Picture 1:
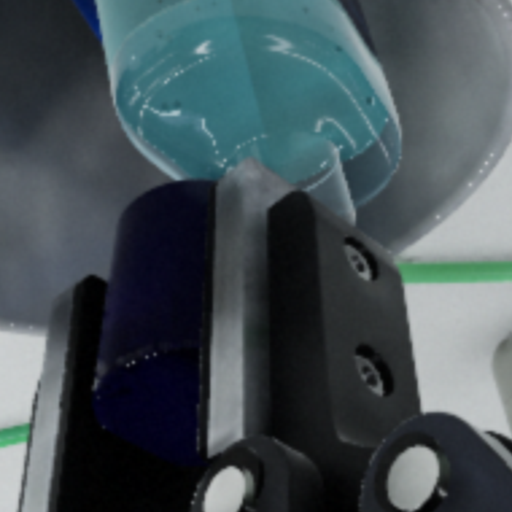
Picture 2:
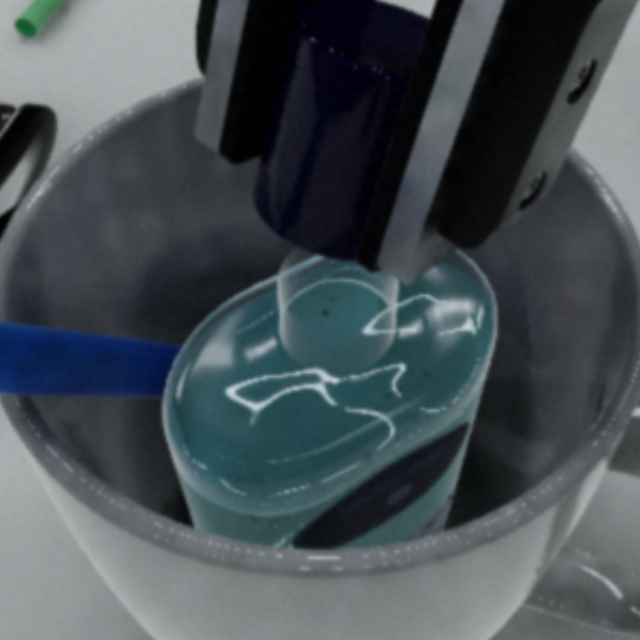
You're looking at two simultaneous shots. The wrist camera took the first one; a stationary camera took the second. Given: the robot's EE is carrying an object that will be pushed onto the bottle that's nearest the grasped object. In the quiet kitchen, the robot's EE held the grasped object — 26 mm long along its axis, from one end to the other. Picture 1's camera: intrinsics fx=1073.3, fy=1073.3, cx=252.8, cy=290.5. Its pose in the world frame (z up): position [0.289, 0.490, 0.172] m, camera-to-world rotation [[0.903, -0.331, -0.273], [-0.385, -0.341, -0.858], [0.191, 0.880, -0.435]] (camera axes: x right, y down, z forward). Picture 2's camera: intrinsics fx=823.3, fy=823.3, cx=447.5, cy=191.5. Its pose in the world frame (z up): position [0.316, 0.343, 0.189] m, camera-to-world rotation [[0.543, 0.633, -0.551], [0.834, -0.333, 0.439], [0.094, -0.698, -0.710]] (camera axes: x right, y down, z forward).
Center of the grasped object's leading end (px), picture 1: (202, 242)
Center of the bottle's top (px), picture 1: (280, 168)
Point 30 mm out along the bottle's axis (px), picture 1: (330, 375)
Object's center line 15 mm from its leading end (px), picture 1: (199, 333)
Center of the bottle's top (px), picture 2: (335, 323)
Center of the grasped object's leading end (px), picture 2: (335, 209)
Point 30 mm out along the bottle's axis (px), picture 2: (335, 161)
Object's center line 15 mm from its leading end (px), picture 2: (364, 115)
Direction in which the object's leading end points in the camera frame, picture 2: [-0.32, 0.81, 0.50]
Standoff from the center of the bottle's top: 9.5 mm
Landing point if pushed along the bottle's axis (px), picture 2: (335, 254)
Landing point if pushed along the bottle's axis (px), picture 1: (190, 179)
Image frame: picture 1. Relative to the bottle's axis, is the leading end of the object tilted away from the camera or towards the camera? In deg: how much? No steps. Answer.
17° away
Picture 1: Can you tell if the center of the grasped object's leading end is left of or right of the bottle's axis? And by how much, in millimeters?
11.8 mm left
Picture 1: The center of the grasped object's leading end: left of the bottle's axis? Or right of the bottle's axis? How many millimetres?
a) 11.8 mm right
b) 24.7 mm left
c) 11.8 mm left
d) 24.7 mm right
c
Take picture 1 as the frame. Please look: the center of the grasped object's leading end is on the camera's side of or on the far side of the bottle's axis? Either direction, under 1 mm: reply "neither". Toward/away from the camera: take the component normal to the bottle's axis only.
Camera's side
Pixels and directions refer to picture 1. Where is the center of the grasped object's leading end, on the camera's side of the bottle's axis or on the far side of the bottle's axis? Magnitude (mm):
2.1 mm to the camera's side
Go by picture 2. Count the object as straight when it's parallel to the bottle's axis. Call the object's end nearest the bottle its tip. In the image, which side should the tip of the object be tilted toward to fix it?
Right
